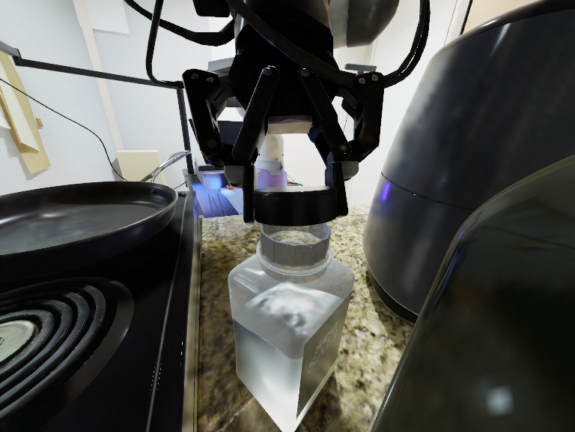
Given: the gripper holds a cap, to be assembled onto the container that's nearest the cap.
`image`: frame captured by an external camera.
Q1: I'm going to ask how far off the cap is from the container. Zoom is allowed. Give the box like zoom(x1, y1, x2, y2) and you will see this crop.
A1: zoom(230, 140, 360, 270)
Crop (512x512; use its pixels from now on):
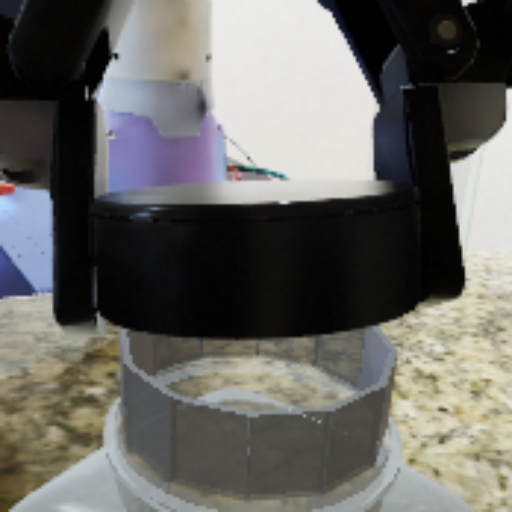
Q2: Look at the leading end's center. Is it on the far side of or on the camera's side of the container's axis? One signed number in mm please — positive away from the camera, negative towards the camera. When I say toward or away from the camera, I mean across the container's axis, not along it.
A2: -0.2
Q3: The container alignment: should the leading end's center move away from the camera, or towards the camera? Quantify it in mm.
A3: Away, 0.2 mm
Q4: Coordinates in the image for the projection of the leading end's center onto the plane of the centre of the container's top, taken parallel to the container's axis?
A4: [255, 340]
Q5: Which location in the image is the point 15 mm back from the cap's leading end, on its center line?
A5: [254, 214]
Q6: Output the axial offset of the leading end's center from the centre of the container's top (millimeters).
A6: 7.7 mm
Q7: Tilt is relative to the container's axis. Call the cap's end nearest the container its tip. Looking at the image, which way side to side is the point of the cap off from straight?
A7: Right
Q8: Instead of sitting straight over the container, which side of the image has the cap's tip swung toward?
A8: Right
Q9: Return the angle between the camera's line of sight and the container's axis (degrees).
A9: 63 deg
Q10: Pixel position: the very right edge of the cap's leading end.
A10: [419, 296]
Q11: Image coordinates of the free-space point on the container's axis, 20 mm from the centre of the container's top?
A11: [264, 233]
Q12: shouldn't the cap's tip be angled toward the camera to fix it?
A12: no
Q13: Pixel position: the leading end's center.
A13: [257, 301]
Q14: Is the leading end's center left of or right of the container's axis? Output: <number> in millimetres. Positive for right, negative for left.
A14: -0.4
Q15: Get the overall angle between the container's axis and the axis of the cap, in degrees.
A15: 14 deg
